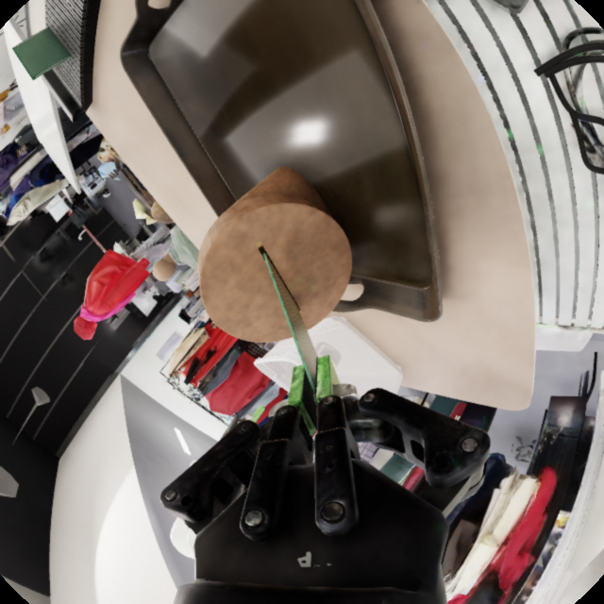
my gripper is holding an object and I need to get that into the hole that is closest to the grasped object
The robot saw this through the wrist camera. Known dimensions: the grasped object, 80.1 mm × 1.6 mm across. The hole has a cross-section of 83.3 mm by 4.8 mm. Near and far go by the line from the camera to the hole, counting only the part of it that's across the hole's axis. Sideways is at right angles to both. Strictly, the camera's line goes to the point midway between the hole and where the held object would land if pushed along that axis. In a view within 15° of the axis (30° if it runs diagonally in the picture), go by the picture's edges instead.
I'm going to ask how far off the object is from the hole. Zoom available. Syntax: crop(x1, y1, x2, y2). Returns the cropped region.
crop(150, 160, 390, 400)
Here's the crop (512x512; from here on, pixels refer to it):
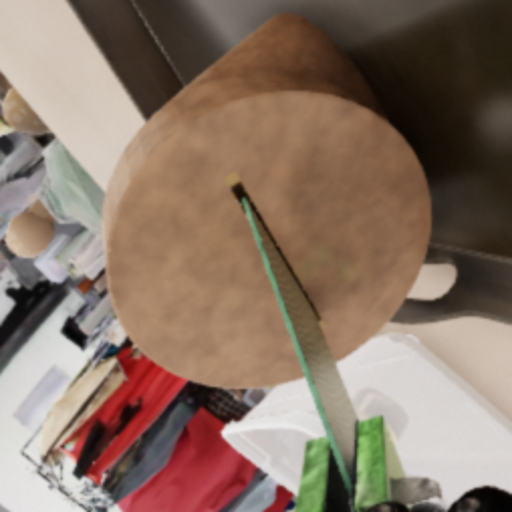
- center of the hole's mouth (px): (280, 260)
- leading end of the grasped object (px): (282, 263)
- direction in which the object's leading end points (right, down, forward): [-0.31, -0.72, 0.62]
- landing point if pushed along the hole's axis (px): (277, 254)
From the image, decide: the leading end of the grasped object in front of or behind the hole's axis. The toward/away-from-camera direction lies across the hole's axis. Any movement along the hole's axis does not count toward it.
in front
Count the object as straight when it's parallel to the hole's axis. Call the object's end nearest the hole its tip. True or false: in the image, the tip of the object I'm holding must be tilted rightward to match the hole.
False
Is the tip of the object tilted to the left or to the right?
The tip is tilted to the right.
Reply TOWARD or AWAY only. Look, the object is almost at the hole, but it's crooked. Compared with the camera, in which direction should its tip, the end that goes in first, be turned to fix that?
AWAY
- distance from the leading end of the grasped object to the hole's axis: 0.30 cm
